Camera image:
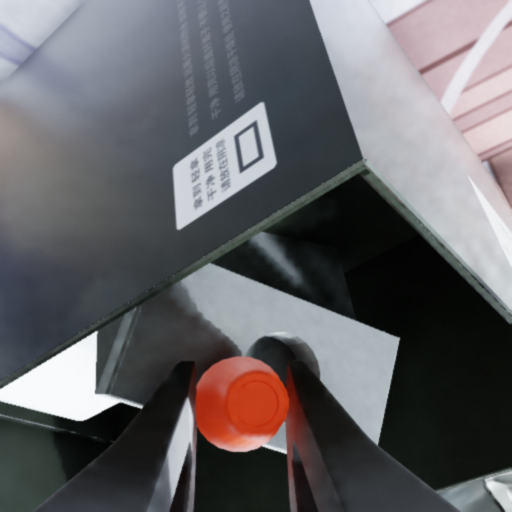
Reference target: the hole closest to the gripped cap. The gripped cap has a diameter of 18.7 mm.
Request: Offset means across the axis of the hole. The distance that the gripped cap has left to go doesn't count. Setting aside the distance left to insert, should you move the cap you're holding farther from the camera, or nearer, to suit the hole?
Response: Farther

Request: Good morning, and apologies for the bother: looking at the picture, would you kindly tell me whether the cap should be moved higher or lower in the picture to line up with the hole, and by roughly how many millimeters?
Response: Higher, by 5.5 mm

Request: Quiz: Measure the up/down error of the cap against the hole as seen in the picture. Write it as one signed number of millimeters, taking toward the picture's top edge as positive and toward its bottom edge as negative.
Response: -5.5 mm

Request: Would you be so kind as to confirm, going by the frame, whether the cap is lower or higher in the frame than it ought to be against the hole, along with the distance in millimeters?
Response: Lower, 5.5 mm

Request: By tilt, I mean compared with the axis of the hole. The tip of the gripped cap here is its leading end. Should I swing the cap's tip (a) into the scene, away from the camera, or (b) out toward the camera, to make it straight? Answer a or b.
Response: b

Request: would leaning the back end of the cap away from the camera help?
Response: yes
